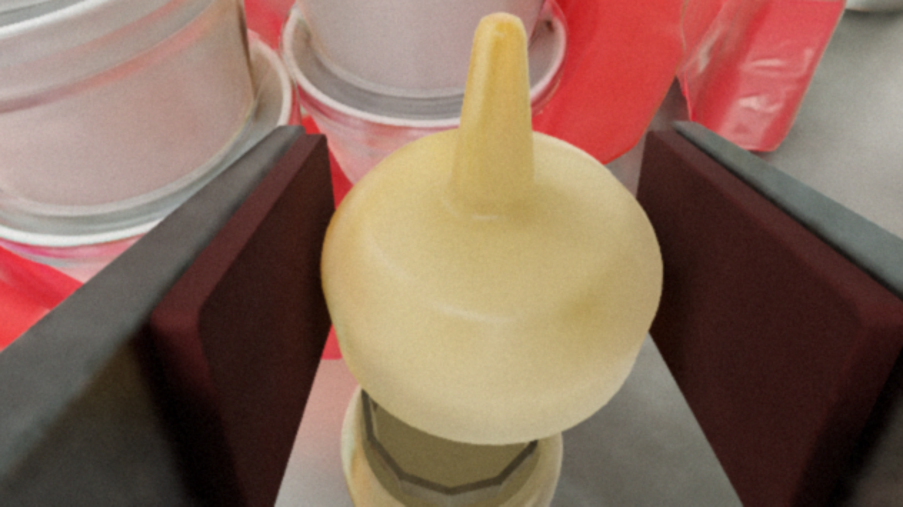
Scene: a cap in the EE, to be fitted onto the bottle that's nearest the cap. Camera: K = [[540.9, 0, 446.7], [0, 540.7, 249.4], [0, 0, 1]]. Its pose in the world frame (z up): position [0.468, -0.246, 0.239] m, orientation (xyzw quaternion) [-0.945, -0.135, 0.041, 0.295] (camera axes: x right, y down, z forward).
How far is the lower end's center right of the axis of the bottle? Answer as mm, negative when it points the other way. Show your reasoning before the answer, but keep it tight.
Lower end at [485, 303], bottle at [453, 395]
Gap along the axis ≈ 36.6 mm
Pushed straight on, it lands at [474, 393]
Its miss has a component of 21.1 px right
Scale that way ≈ 5.05 px/mm
Offset = 21.1 / 5.05 = 4.2 mm
=> 4.2
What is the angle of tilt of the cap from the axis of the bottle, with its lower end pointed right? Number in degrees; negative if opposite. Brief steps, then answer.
Lower end at [485, 303]
30 mm back along its center line: [495, 126]
If it were straight, that would be at [504, 152]
The difference has a component of 10.5 px left
At about 10.1 px/mm, that's 10.5 / 10.1 = 1.0 mm
Its rear end leans asin(1.0 / 30) = 2° that way, so its lower end points right
=> 2
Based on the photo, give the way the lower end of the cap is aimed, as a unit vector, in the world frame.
[0.06, -0.12, -0.99]
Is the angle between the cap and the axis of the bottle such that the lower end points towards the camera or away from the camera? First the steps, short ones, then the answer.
Lower end at [485, 303]
30 mm back along its center line: [495, 126]
If it were straight, that would be at [504, 152]
The difference has a component of 27.2 px away from the camera
At about 7.09 px/mm, that's 27.2 / 7.09 = 3.8 mm
Its rear end leans asin(3.8 / 30) = 7° that way, so its lower end points towards the camera
=> Towards
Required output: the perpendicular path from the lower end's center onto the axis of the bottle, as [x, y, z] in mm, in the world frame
[-3.9, -1.6, 0.0]
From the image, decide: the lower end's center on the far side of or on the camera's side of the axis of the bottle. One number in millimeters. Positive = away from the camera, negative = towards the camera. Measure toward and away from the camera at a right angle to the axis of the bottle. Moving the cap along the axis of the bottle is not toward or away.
0.9
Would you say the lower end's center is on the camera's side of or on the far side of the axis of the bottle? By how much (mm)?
0.9 mm to the far side
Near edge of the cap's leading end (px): [476, 449]
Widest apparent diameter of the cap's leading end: 303 px
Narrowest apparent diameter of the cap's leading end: 246 px
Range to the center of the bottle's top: 11.1 cm
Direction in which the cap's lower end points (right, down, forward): [0.02, 0.67, 0.74]
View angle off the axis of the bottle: 20 degrees
